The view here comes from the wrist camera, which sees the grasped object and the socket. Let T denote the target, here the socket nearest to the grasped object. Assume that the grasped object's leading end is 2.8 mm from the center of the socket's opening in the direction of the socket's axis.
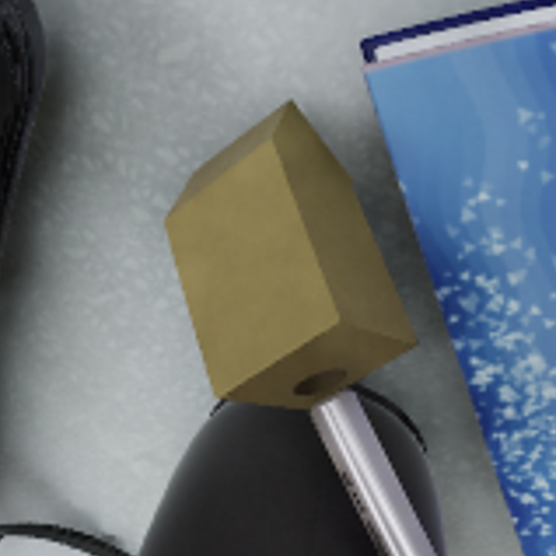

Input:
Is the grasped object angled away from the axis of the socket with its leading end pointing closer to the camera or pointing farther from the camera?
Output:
Closer
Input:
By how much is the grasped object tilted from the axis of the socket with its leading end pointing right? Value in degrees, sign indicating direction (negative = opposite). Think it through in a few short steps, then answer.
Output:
Leading end at (330, 399)
30 mm back along its center line: (391, 522)
If it were straight, that would be at (381, 526)
The difference has a component of 11.4 px right
At about 4.7 px/mm, that's 11.4 / 4.7 = 2.4 mm
Its tail end leans asin(2.4 / 30) = 5° that way, so its leading end points left
Answer: -5
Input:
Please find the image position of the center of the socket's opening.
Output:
(320, 382)
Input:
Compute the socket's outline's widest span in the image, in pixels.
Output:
57
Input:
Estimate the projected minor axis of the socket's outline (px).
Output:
18
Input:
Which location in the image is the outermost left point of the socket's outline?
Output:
(293, 392)
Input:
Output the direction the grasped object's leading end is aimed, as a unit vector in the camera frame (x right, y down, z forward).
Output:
[-0.45, -0.87, 0.18]
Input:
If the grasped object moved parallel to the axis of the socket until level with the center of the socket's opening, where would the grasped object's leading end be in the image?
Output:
(326, 387)
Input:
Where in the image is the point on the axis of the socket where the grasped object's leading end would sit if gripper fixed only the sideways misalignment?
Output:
(324, 394)
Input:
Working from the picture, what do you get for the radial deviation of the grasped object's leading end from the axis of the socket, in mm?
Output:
4.8
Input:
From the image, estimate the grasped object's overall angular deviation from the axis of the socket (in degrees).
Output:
11
